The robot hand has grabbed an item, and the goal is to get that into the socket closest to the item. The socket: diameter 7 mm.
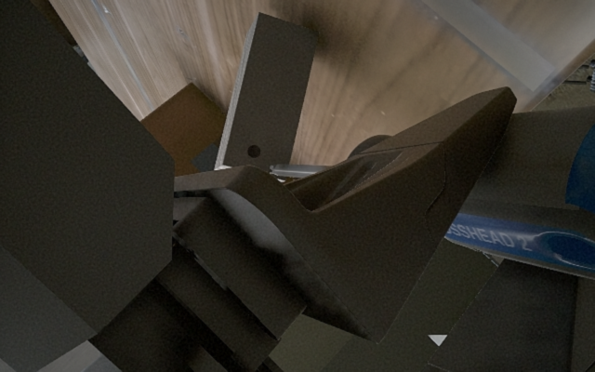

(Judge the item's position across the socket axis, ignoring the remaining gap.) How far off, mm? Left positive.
-8.0 mm

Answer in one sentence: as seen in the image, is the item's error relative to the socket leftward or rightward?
Its error is rightward.

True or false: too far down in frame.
True

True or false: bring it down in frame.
False

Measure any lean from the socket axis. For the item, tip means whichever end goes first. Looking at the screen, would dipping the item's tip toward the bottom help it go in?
Yes

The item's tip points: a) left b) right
a

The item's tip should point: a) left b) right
b
